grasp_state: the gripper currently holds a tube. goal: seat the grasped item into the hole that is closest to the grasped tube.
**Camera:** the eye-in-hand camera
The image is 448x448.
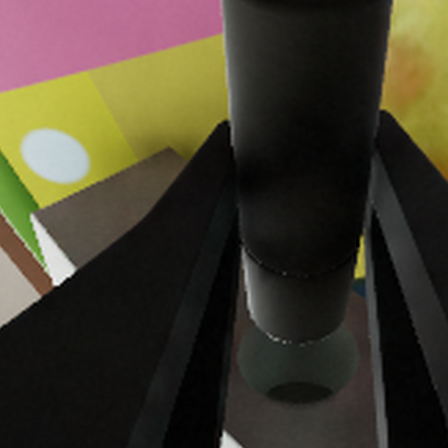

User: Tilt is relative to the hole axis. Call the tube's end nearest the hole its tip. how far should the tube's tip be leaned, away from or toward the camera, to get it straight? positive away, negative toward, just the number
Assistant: -6°

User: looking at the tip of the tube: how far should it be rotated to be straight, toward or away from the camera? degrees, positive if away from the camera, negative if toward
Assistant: -6°

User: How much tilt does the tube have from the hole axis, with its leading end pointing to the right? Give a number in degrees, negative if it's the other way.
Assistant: -1

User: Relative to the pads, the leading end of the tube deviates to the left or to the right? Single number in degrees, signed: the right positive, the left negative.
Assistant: 0

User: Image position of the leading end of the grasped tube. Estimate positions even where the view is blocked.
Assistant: (298, 304)

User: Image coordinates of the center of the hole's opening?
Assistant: (298, 354)

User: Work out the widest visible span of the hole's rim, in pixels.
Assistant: 121

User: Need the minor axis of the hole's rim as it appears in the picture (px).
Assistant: 95

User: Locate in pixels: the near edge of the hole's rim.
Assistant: (298, 404)

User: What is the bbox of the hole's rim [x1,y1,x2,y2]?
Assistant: [237, 309, 358, 404]

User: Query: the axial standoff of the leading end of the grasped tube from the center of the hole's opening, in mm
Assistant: 17.2

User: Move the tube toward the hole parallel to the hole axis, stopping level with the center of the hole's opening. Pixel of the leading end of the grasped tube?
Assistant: (299, 353)

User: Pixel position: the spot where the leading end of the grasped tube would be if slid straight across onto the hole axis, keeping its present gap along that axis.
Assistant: (297, 305)

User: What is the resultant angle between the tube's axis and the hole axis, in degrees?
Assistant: 6
